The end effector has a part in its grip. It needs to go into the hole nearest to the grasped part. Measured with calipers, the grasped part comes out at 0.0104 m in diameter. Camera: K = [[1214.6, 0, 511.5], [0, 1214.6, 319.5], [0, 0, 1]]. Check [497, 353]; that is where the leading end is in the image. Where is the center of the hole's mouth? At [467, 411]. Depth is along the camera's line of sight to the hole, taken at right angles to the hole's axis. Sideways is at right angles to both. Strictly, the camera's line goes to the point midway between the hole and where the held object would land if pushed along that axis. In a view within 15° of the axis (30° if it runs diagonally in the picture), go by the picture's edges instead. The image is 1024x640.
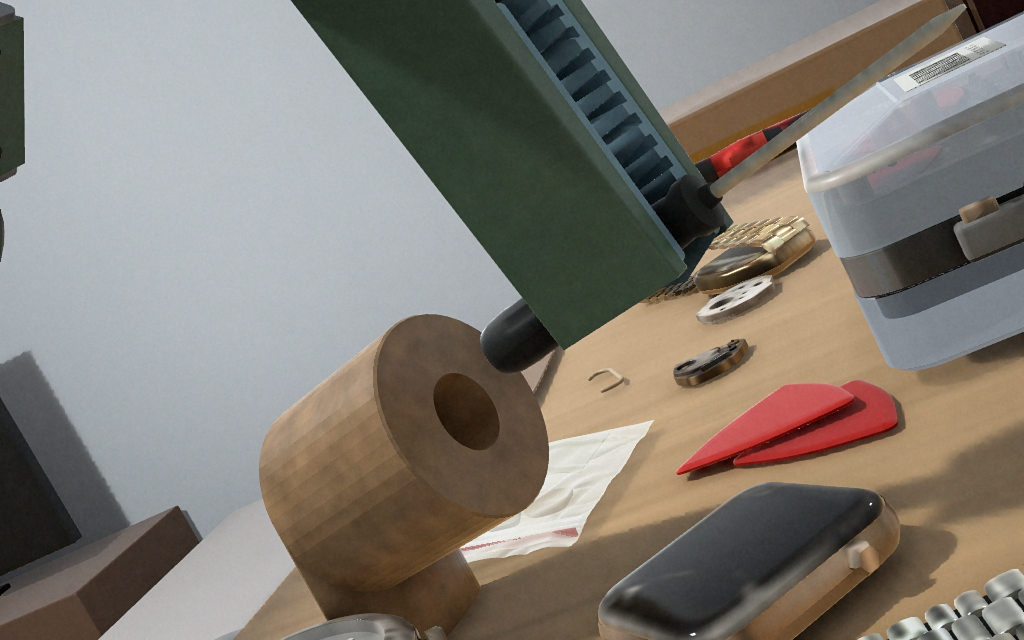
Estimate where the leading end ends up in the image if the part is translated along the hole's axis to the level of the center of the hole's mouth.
[458, 381]
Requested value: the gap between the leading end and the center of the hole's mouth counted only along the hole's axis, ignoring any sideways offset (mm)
10.6
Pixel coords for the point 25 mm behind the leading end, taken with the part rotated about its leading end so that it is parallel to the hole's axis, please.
[600, 279]
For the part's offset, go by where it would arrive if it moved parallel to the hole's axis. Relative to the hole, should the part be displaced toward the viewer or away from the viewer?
Toward the viewer
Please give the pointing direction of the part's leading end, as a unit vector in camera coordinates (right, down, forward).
[-0.63, 0.49, 0.60]
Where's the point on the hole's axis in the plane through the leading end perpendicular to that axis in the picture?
[507, 383]
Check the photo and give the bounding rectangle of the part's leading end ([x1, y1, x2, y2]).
[476, 328, 519, 377]
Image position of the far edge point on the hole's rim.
[488, 395]
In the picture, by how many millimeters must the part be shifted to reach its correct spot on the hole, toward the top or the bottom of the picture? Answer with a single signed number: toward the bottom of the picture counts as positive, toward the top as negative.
+5.1 mm
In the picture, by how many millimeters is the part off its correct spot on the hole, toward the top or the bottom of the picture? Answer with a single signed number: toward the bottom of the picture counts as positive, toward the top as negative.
-5.1 mm
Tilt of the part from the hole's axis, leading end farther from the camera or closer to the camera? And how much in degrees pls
1.2° farther
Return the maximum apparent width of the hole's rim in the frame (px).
85
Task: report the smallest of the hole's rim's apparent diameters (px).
55
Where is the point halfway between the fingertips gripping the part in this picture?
[646, 280]
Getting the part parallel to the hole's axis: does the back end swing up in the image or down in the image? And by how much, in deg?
1.0° down
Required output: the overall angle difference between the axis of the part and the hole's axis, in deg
1.6
